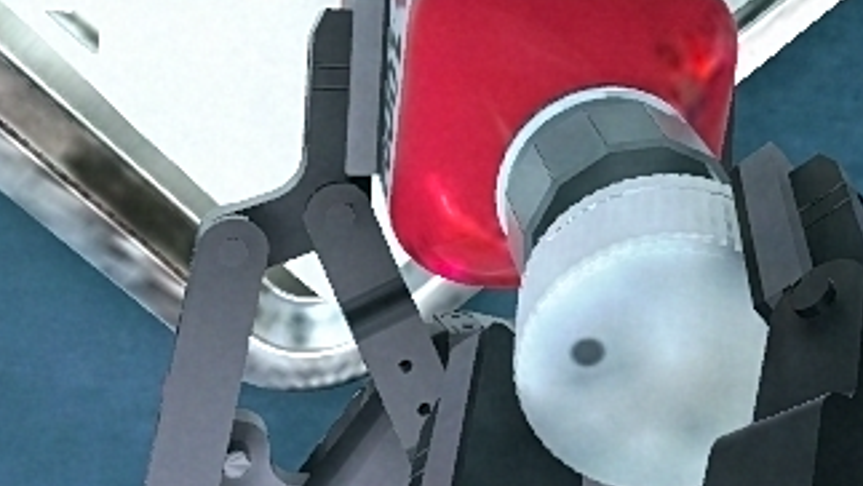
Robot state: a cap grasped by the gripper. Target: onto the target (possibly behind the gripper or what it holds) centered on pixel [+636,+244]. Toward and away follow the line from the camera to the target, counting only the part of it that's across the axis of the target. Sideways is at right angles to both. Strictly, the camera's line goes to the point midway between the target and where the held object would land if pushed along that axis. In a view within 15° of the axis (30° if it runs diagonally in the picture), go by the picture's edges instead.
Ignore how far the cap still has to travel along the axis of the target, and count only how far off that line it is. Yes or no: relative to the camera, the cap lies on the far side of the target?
Yes
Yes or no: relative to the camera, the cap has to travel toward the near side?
Yes
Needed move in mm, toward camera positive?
1.8 mm
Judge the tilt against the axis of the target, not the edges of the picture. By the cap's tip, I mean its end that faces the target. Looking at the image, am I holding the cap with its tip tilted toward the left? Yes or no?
No
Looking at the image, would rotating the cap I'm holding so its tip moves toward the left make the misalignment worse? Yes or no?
No
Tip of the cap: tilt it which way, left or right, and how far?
13° to the left
